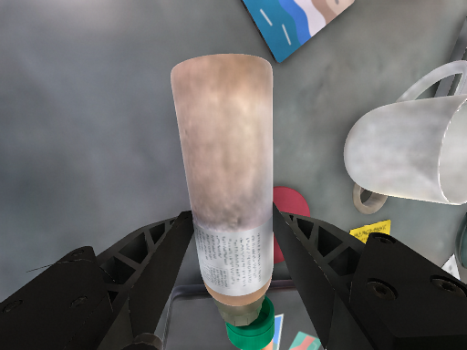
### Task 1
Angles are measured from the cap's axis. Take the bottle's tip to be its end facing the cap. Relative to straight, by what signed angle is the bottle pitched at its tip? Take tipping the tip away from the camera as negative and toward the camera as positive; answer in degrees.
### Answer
-14°
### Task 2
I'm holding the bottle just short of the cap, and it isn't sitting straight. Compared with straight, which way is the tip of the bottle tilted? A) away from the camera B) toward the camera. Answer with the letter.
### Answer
A
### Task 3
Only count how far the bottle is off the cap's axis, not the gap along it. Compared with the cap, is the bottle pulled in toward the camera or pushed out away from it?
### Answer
Pulled in
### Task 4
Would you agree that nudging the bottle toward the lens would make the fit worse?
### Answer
Yes
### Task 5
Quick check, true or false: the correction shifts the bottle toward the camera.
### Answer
False
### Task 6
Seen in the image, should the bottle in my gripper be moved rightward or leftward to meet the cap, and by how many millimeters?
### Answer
Rightward, 7.1 mm
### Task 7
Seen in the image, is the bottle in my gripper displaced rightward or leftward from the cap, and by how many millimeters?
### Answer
Leftward, 7.1 mm
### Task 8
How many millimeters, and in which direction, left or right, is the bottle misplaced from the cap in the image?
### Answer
7.1 mm, left
